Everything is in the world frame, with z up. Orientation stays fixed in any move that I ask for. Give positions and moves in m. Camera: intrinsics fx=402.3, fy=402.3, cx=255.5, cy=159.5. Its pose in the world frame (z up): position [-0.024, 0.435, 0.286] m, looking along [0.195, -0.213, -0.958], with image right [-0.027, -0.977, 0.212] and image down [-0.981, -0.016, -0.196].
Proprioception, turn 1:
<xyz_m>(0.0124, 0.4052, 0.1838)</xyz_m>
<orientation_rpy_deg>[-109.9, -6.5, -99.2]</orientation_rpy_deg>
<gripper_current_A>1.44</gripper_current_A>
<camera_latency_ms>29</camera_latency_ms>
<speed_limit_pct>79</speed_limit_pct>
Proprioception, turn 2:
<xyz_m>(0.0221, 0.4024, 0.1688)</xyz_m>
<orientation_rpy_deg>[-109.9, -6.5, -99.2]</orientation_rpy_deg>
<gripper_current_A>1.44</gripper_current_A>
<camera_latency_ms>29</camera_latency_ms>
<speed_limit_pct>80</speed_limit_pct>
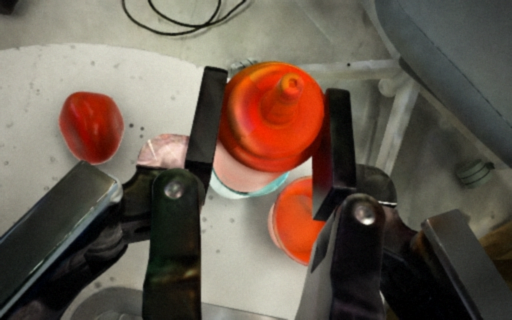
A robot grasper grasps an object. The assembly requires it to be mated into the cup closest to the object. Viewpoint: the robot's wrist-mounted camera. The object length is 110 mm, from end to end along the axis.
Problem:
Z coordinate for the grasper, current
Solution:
0.1688 m
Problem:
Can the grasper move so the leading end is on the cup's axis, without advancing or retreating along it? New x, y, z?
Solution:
(0.0290, 0.3946, 0.1688)
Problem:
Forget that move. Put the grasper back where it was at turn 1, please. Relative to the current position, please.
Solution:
(-0.0097, 0.0028, 0.0150)
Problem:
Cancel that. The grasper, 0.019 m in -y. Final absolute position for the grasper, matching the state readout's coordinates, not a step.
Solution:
(0.0221, 0.3834, 0.1688)
